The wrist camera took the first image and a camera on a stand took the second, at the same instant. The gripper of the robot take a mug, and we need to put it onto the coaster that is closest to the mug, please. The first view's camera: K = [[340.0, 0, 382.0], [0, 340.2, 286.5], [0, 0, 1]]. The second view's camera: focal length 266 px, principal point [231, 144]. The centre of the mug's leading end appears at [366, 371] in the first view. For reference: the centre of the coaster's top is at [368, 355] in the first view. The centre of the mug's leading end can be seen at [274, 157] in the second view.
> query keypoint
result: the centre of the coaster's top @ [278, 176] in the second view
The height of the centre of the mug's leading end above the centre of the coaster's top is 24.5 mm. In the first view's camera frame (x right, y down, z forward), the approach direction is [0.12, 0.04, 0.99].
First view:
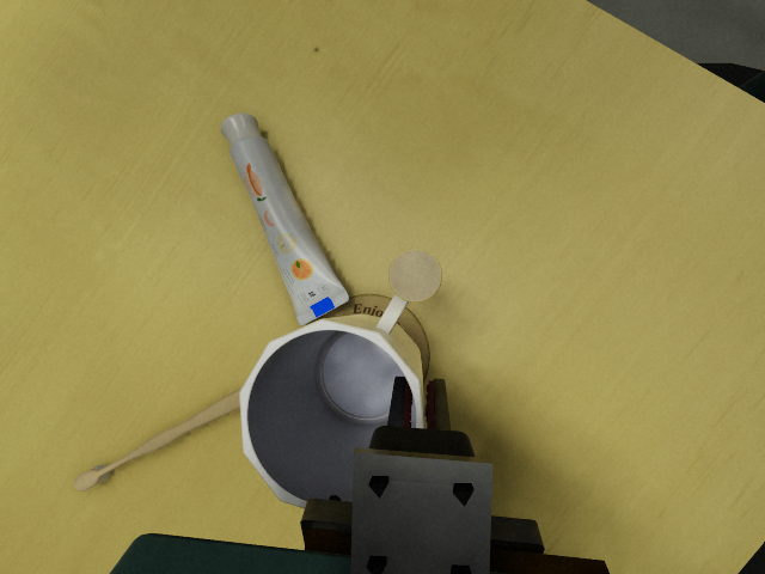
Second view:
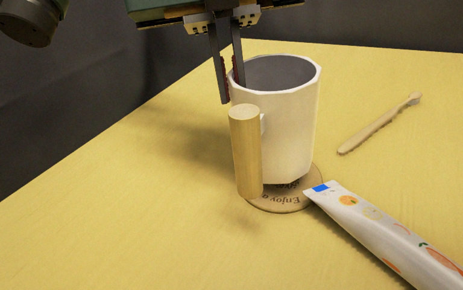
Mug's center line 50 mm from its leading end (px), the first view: [353, 387]
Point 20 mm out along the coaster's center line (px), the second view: [278, 164]
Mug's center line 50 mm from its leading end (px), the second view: [273, 121]
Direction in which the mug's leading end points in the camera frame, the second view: [0.12, 0.77, 0.63]
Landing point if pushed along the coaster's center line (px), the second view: [274, 172]
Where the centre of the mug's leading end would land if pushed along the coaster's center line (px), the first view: [371, 364]

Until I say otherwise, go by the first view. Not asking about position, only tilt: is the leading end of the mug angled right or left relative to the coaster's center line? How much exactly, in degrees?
Left, 0.9 degrees

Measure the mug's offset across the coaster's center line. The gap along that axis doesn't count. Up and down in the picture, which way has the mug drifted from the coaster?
Down

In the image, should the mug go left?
Yes

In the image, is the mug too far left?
No

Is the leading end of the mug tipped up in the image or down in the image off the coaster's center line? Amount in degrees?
Down, 0.8 degrees
